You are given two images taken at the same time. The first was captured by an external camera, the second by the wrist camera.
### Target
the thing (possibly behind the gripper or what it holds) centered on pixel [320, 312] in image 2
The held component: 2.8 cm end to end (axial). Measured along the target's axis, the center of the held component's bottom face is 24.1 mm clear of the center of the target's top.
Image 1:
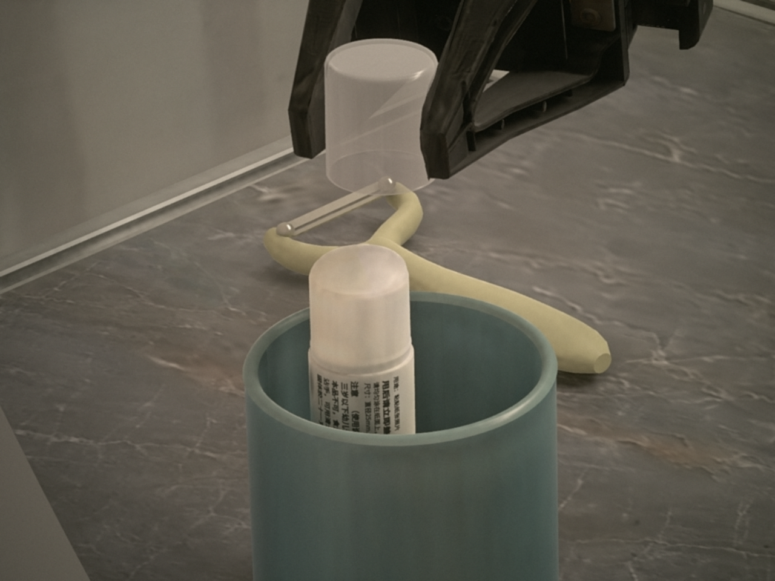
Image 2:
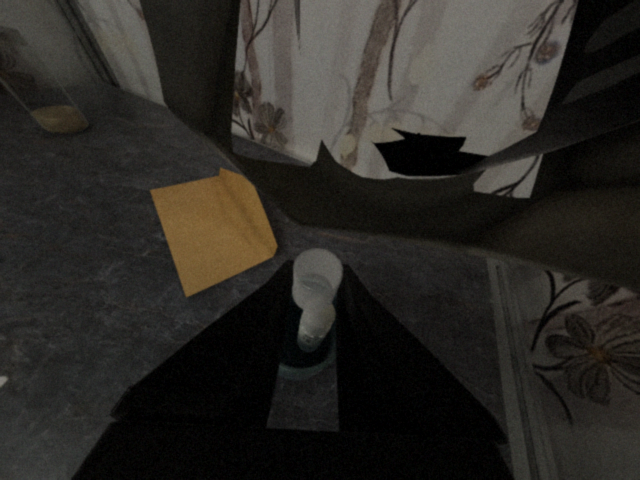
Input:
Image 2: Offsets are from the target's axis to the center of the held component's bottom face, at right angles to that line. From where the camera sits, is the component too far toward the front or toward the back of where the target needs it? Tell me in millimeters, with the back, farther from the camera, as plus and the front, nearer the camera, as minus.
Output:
+2 mm

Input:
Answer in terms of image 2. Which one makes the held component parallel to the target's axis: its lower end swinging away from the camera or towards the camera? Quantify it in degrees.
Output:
1° towards
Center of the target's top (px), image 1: (361, 254)
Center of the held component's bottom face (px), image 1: (382, 172)
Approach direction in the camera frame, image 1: [0.03, 0.89, 0.46]
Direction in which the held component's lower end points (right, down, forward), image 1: [0.01, 0.89, 0.45]
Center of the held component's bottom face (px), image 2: (313, 291)
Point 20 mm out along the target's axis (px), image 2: (324, 301)
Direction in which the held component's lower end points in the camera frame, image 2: [-0.12, 0.62, 0.77]
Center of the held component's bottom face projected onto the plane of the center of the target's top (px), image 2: (309, 305)
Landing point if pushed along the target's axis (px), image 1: (385, 266)

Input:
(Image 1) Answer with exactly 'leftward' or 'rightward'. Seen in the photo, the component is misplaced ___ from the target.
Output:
rightward
